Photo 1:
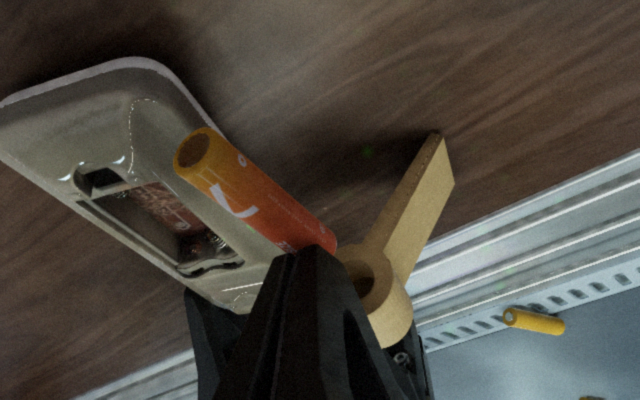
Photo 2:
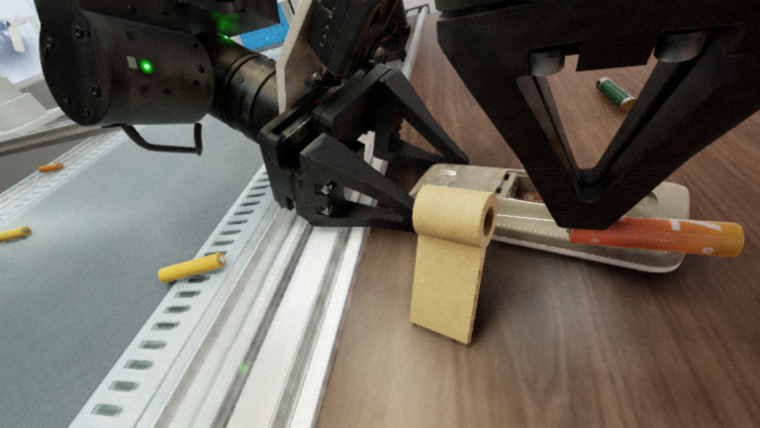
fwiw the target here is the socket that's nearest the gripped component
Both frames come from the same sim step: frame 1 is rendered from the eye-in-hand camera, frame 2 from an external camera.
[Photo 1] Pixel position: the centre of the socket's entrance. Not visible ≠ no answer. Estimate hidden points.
x=353, y=280

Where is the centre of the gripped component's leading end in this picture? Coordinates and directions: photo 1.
x=321, y=251

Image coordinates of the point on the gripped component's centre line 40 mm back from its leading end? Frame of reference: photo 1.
x=208, y=162

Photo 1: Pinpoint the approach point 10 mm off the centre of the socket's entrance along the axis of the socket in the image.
x=342, y=265

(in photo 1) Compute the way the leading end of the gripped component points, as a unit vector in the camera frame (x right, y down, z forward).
[0.51, 0.47, 0.72]

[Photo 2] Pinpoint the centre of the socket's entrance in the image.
x=488, y=221

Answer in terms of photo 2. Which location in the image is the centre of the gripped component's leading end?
x=566, y=227

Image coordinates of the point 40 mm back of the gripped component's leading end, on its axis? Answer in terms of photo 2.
x=716, y=238

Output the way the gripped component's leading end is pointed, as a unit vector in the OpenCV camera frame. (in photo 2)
[-0.91, -0.07, 0.40]

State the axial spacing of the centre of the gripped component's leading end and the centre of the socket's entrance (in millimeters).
27.4 mm

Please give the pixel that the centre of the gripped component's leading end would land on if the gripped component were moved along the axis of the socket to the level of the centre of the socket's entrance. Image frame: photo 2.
x=488, y=214

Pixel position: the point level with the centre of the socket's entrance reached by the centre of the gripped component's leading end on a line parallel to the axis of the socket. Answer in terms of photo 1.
x=353, y=292

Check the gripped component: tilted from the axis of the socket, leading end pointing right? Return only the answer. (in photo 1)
Yes

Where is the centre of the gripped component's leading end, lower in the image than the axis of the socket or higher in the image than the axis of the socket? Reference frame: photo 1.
Lower

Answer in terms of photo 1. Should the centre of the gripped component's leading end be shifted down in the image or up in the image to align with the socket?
Up

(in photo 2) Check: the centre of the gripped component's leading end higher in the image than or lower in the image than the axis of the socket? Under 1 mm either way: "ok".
Higher
